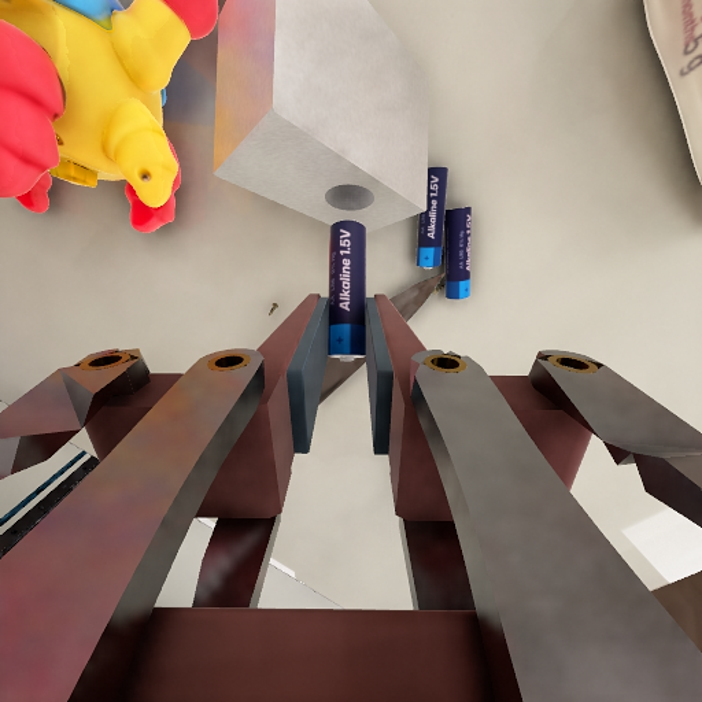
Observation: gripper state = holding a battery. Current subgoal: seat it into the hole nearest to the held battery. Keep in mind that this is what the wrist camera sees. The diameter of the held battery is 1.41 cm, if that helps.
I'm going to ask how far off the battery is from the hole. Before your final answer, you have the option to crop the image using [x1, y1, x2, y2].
[200, 160, 460, 420]
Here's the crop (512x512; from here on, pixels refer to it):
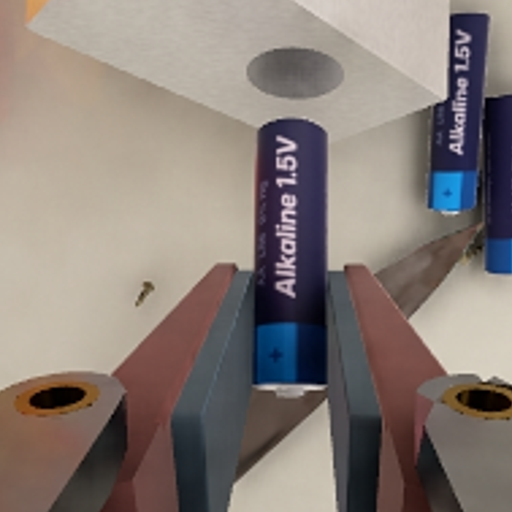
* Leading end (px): [291, 135]
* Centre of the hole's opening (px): [295, 75]
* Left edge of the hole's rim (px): [246, 73]
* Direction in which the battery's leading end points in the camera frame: [0.01, -0.99, 0.12]
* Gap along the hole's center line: 11.0 mm
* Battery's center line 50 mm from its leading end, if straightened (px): [284, 395]
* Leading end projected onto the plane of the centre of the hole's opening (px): [293, 79]
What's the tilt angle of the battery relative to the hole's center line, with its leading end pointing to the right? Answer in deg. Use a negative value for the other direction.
-1
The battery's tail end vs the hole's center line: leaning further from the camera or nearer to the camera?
Nearer
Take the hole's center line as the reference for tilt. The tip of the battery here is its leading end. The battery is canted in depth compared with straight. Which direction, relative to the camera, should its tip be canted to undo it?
Toward the camera
